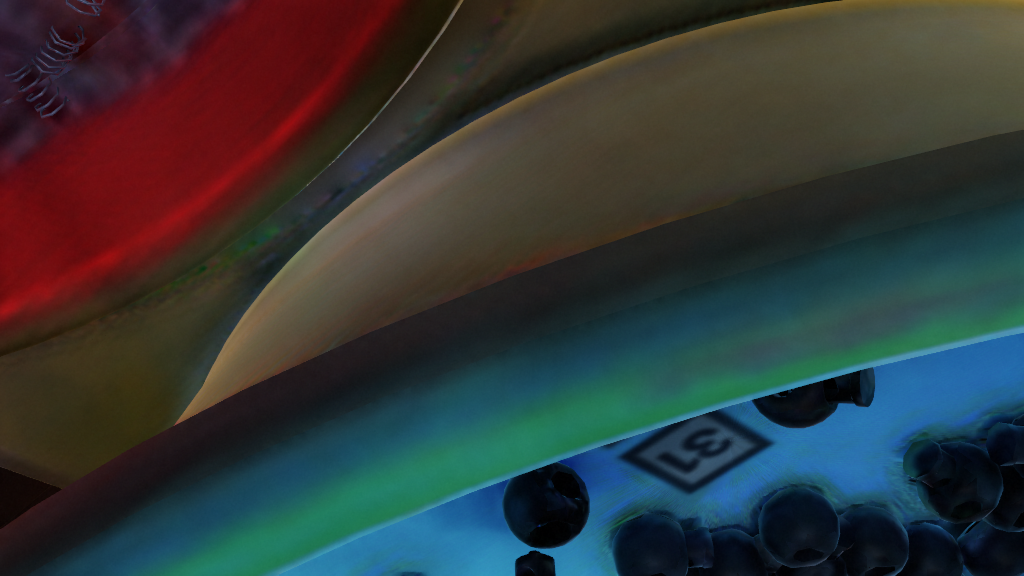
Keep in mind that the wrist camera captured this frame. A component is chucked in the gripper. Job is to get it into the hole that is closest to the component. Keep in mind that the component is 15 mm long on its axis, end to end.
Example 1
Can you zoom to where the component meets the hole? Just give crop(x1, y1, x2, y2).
crop(450, 456, 570, 576)
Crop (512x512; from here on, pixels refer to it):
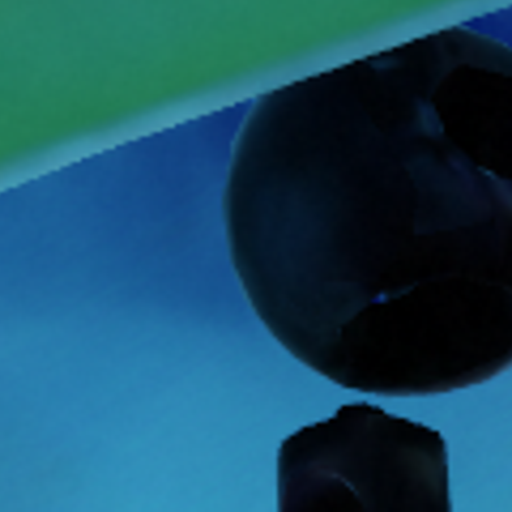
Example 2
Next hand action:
Swing the component's back end 6° to the right and 3° nearer to the camera, pivoting on its leading end. Shift the component 4.2 mm to the right and 4.6 mm nearer to the camera. Then push it straight in.
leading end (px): [359, 413]
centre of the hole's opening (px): [433, 331]
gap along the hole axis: 1.0 mm
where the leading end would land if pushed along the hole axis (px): [356, 395]
